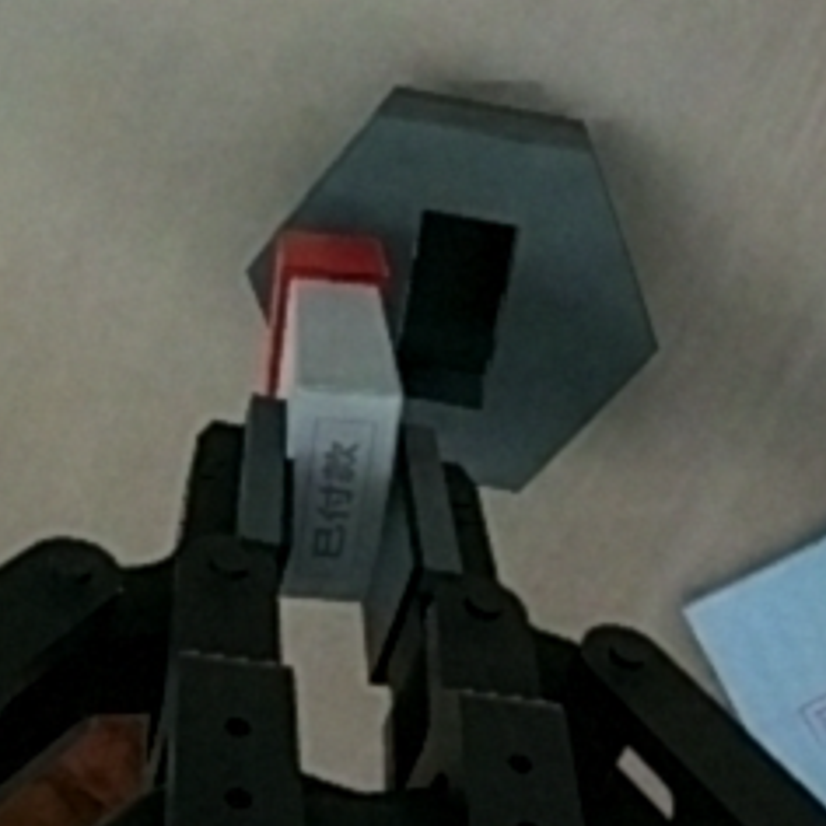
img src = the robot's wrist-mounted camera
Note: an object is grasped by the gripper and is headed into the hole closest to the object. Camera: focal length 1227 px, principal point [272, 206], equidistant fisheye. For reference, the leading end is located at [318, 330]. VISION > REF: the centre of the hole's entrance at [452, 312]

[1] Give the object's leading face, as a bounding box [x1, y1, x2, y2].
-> [260, 229, 379, 424]

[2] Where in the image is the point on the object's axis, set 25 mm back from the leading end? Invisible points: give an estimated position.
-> [323, 383]

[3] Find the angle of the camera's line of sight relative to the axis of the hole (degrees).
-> 18

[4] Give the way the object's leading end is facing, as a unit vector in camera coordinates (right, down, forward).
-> [0.00, -0.27, 0.96]

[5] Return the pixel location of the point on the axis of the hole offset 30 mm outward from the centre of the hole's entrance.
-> [444, 366]

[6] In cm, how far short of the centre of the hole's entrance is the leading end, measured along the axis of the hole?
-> 1.29 cm

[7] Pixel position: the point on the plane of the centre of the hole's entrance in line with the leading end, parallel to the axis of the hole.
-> [328, 308]

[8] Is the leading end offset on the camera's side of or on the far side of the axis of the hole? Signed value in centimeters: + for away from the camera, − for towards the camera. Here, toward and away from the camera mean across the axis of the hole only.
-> 0.68

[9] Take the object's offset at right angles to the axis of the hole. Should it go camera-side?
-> Yes.

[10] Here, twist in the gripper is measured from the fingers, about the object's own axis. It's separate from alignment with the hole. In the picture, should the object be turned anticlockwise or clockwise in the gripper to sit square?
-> clockwise

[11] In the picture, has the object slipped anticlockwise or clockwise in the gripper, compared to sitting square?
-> anticlockwise

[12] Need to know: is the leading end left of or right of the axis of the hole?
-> left

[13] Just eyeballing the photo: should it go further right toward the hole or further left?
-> It should go further right.

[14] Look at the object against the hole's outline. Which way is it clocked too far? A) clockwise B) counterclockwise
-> B

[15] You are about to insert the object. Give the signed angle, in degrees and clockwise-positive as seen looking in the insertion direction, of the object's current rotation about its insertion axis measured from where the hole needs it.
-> -2°

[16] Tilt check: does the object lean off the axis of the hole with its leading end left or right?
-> left

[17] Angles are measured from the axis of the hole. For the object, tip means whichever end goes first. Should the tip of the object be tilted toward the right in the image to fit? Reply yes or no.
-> yes
